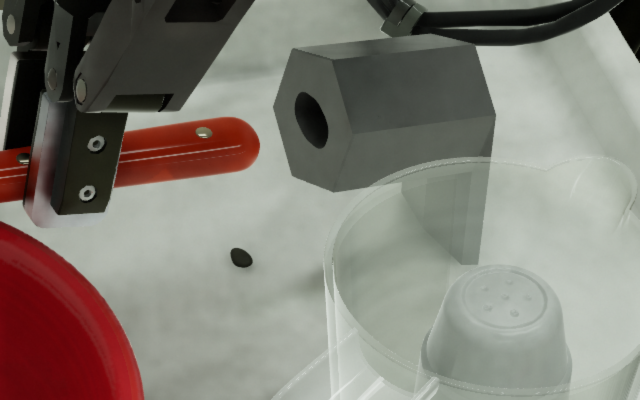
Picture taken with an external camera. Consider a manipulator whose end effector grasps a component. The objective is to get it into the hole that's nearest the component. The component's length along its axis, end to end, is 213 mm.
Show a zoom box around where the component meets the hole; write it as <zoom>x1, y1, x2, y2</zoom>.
<zoom>120, 0, 480, 360</zoom>
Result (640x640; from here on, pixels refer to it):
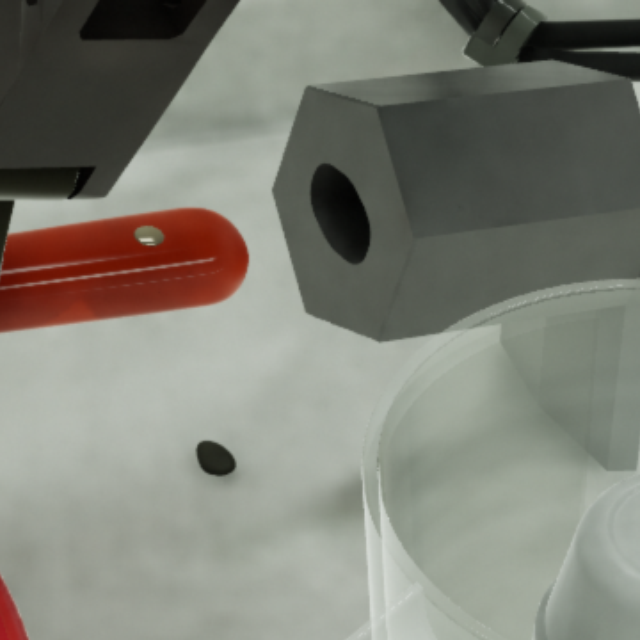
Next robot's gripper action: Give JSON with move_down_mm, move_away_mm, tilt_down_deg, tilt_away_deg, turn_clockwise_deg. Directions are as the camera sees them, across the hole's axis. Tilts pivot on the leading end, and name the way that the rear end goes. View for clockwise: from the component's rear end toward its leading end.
{"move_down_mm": -3.6, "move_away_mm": 0.8, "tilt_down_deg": -1, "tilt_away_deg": -7, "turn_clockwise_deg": 0}
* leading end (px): [243, 249]
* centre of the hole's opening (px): [340, 213]
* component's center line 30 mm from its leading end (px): [60, 276]
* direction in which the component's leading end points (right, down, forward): [0.90, -0.15, 0.40]
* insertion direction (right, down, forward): [0.85, -0.13, 0.51]
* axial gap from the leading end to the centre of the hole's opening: 18.4 mm
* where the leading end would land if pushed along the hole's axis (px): [345, 235]
